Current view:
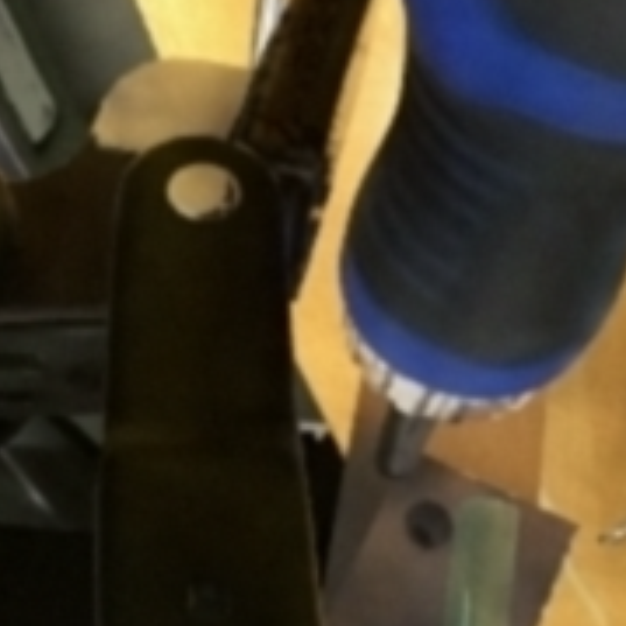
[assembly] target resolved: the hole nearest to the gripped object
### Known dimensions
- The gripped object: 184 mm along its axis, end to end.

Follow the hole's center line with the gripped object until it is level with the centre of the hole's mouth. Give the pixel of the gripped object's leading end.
[393, 461]
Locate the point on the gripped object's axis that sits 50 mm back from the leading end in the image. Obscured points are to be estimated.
[440, 355]
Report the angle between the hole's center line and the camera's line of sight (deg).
10.3 degrees
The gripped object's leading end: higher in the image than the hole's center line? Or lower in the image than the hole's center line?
higher
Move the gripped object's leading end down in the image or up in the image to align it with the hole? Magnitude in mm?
down, 12 mm
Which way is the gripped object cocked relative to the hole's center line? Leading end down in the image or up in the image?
down
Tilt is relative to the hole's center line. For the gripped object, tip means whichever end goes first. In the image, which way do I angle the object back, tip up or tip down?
Tip up
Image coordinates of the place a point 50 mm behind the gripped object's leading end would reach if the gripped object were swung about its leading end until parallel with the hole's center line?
[423, 393]
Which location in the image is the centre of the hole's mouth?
[429, 524]
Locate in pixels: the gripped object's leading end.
[393, 460]
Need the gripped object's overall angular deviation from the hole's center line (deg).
7.5 degrees
